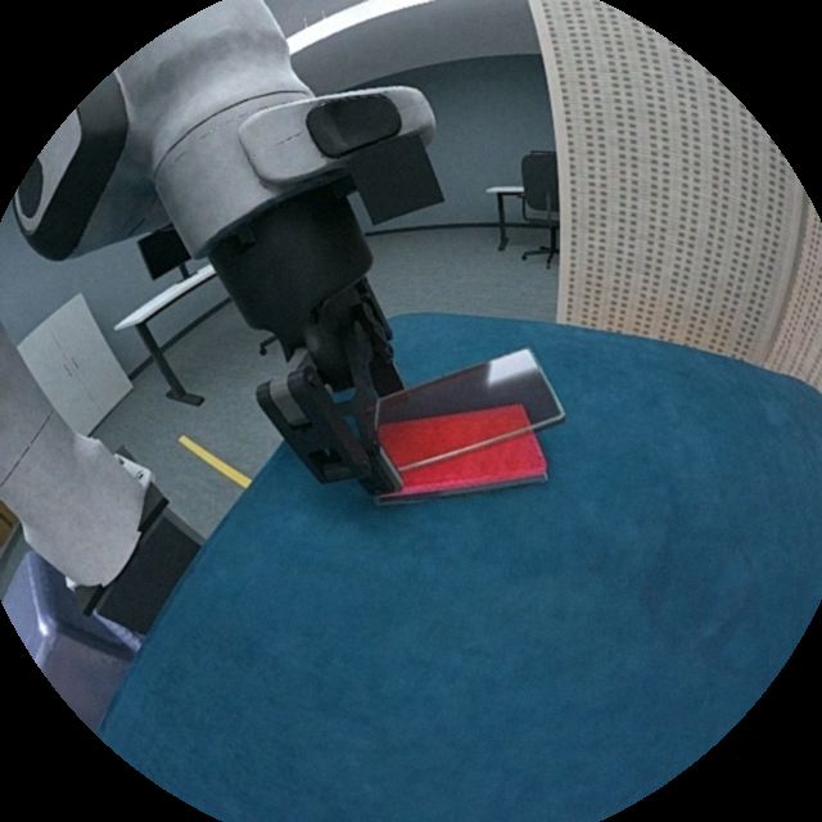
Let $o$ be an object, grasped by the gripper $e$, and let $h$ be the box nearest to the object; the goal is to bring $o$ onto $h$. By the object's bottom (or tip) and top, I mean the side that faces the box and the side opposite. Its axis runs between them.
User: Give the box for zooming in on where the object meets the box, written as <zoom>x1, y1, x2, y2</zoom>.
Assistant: <zoom>360, 280, 650, 570</zoom>
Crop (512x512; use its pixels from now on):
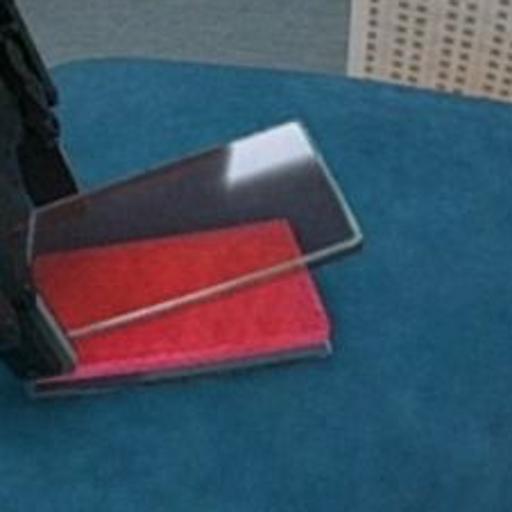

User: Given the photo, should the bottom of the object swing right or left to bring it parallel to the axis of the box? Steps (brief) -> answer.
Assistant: Bottom at (175, 230)
10 mm back along its center line: (166, 212)
If it were straight, that would be at (173, 210)
The difference has a component of 7.6 px left
At about 2.73 px/mm, that's 7.6 / 2.73 = 2.8 mm
Its top leans asin(2.8 / 10) = 16° that way, so its bottom points right
Final answer: Left

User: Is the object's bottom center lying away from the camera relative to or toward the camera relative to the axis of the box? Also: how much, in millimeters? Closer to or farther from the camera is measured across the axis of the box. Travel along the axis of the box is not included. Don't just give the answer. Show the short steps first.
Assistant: Bottom at (175, 230), box at (172, 289)
Gap along the axis ≈ 33.8 mm
Pushed straight on, it lands at (180, 289)
Its miss has a component of 1.1 px toward the camera
Scale that way ≈ 1.79 px/mm
Offset = 1.1 / 1.79 = 0.6 mm
Final answer: Toward, 0.6 mm

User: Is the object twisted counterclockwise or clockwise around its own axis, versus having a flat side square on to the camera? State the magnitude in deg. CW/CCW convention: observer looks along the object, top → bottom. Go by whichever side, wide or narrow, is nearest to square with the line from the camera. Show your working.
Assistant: Across its bottom, its midline runs from (31, 280) to (330, 175)
Square to the camera, that would run from (31, 300) to (318, 159)
So it's rolled about 11° clockwise
Final answer: Clockwise, 11°

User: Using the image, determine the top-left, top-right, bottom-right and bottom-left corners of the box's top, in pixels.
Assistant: (36, 254), (286, 218), (332, 328), (29, 372)

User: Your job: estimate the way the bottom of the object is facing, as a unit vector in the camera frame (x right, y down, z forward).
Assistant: [0.43, 0.68, 0.59]

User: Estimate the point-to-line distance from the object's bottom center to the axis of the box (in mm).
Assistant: 3.4 mm
